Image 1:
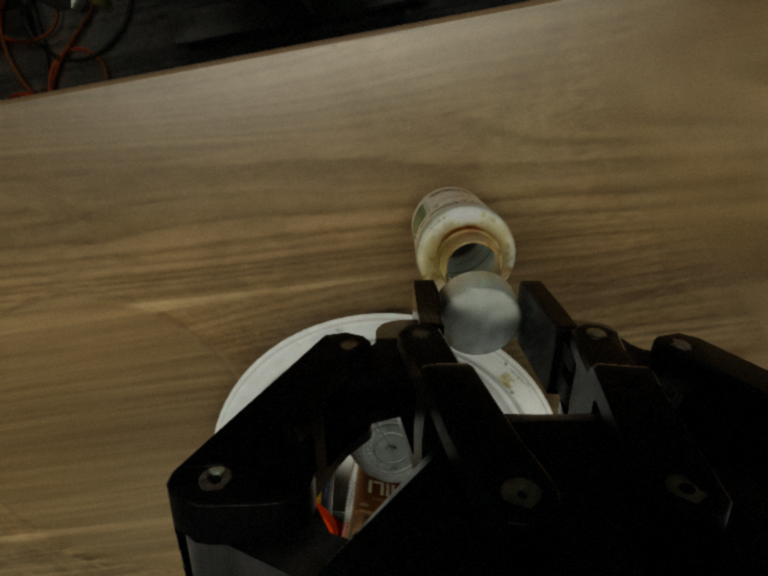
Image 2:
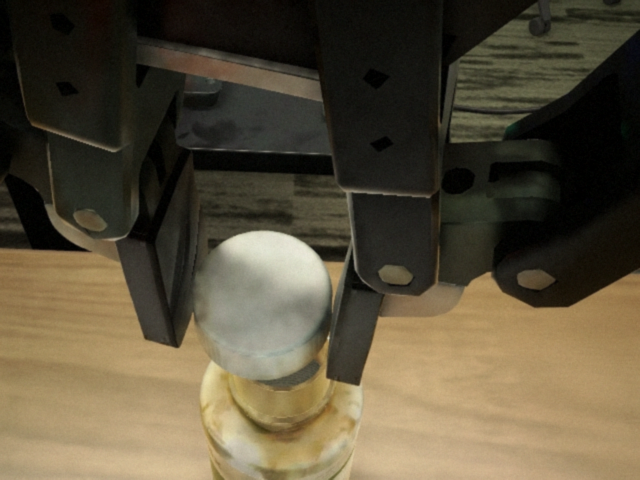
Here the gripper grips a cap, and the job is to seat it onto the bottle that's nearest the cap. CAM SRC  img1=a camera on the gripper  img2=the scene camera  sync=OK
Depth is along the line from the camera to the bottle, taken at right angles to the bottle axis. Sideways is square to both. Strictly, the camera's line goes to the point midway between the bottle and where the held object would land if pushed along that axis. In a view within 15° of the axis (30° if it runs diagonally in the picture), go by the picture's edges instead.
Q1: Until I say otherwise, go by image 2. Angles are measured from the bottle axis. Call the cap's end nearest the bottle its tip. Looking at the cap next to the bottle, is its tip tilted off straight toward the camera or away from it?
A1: Its tip is tilted off away from the camera.

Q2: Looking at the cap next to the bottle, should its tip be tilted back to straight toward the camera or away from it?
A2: Its tip should be tilted back toward the camera.

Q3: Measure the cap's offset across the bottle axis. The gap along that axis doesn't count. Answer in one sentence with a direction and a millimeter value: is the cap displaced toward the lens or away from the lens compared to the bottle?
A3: It is displaced 6.2 mm toward the lens.

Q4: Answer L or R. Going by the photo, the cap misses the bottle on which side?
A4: L

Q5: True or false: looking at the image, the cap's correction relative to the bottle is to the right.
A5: True

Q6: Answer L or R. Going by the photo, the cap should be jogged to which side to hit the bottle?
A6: R
